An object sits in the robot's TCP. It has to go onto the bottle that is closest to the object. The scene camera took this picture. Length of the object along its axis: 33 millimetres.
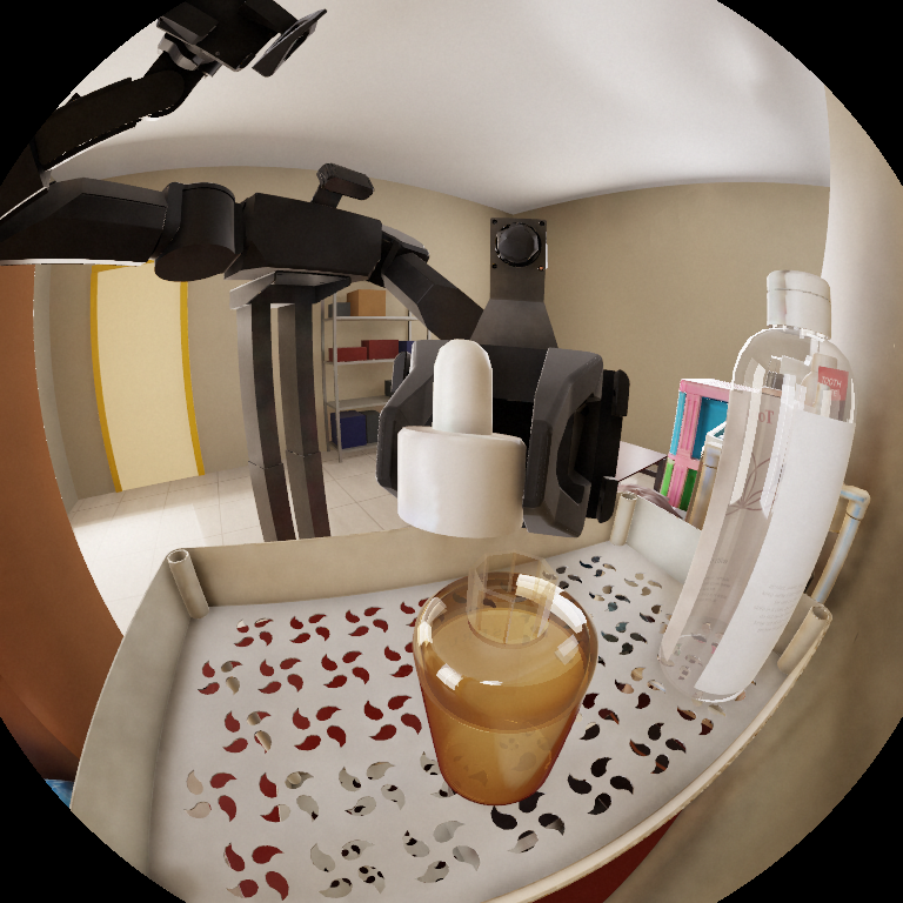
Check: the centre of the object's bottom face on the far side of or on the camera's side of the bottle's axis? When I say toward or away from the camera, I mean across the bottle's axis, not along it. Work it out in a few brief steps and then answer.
Leading end at (460, 515), bottle at (513, 573)
Gap along the axis ≈ 15.3 mm
Pushed straight on, it lands at (457, 577)
Its miss has a component of 8.5 px towards the camera
Scale that way ≈ 2.75 px/mm
Offset = 8.5 / 2.75 = 3.1 mm
=> Camera's side
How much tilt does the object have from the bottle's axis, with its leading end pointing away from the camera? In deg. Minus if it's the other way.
-12
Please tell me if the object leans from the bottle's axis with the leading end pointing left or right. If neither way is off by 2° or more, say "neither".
Left
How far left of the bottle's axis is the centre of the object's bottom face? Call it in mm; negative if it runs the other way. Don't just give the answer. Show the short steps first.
Leading end at (460, 515), bottle at (513, 573)
Gap along the axis ≈ 15.3 mm
Pushed straight on, it lands at (457, 577)
Its miss has a component of 55.1 px left
Scale that way ≈ 4.58 px/mm
Offset = 55.1 / 4.58 = 12.0 mm
=> +12.0
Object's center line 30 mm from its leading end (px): (475, 360)
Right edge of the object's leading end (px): (522, 522)
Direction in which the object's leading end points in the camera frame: [-0.10, 0.99, 0.12]
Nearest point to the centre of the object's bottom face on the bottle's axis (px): (521, 512)
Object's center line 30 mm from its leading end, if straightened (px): (465, 358)
